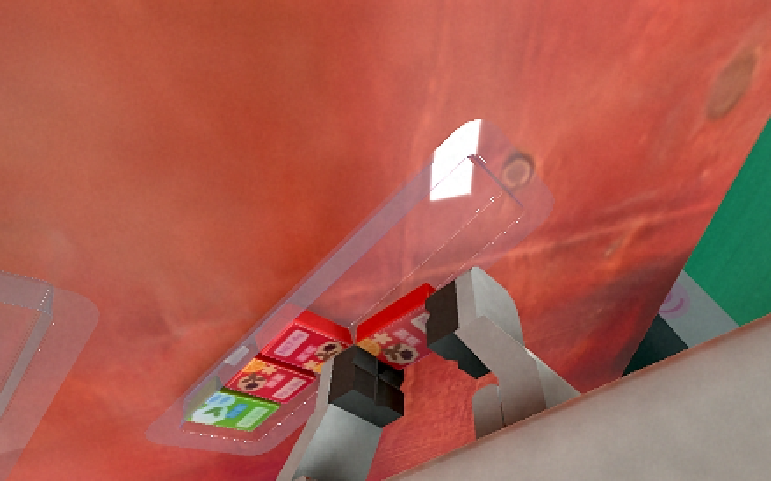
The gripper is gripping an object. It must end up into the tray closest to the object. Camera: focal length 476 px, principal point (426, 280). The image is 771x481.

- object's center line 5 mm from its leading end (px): (410, 333)
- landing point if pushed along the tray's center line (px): (396, 286)
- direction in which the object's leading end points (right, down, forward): [-0.02, -0.70, 0.72]
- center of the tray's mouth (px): (343, 326)
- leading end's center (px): (410, 319)
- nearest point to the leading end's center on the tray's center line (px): (353, 360)
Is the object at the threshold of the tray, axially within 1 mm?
no
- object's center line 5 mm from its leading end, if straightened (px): (416, 333)
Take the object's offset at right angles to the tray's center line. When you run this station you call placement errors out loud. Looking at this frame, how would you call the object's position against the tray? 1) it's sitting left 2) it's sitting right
2
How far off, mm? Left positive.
-18.4 mm
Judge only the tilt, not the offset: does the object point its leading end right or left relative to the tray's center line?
right
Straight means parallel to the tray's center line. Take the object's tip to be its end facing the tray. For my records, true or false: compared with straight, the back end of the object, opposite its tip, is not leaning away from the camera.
True
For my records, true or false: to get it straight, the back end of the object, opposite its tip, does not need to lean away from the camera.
False
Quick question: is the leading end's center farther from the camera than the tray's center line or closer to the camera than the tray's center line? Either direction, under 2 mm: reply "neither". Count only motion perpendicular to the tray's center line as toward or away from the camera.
closer
